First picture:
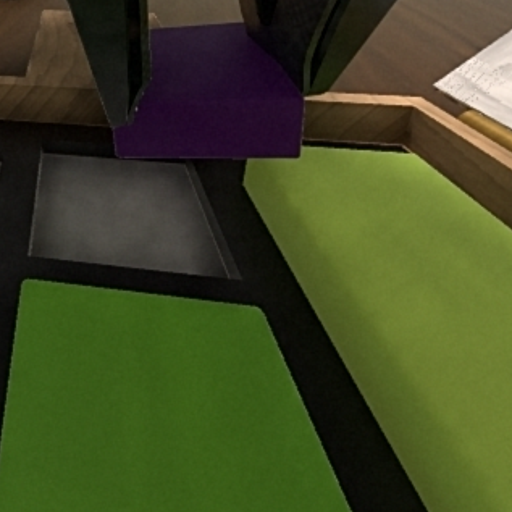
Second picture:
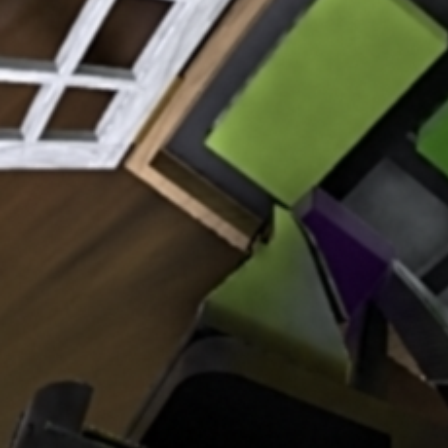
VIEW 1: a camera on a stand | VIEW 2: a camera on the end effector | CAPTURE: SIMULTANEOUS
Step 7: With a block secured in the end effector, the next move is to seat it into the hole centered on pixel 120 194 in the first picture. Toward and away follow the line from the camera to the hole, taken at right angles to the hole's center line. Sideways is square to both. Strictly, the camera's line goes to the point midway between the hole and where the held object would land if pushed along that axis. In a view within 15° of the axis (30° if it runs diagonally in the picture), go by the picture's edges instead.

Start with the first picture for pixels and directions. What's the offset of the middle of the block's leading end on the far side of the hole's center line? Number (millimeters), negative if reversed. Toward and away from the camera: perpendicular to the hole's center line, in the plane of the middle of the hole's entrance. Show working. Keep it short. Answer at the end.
The first picture: leading end at (189,109), hole at (120,194)
The second picture: leading end at (318,250), hole at (392,230)
Let g be the gap along the axis, d the offset away from the first picture's camera, and s the offset to the right in the first picture
s ≈ 10.3 mm
In the first picture it looks 17.0 mm out along the axis: 0.77 g + 0.64 d - 0.05 s = 17.0
In the second picture it looks -16.7 mm across the axis (right is positive): -0.7 d - 0.71 s = -16.7
Solving: g = 11.6 mm, d = 13.4 mm
=> 13.4
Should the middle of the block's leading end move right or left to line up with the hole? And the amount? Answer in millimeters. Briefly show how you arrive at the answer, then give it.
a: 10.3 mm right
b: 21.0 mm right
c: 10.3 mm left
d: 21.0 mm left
Leading end at (189,109), hole at (120,194)
Gap along the axis ≈ 11.7 mm
Pushed straight in, it lands at (182,161)
Its miss has a component of 59.3 px right
Scale that way ≈ 5.78 px/mm
Offset = 59.3 / 5.78 = 10.3 mm
=> c
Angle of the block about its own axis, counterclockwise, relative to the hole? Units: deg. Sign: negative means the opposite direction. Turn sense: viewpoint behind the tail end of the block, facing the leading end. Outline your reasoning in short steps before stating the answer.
Across its leading end, its midline runs from (115,110) to (270,107)
Matched to the hole, that would run from (115,114) to (268,103)
So it's rolled about 5° clockwise
=> -5
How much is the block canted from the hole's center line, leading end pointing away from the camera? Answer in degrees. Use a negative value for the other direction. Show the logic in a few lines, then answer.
If it were straight, the block would be seen about 62° from end-on
It's seen about 54° from end-on
Its tail end leans 62 - 54 = 8° toward the camera, so its leading end points away from the camera
=> 8
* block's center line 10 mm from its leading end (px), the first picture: (187,62)
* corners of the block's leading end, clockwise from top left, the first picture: (114,74), (248,68), (302,161), (115,159)
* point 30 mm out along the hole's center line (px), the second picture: (378,303)
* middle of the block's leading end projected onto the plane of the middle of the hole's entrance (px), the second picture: (327,225)
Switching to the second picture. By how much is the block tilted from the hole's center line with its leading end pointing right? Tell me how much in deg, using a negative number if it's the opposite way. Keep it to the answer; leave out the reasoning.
-11
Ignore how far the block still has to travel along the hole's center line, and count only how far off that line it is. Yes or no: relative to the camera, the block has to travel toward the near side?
Yes
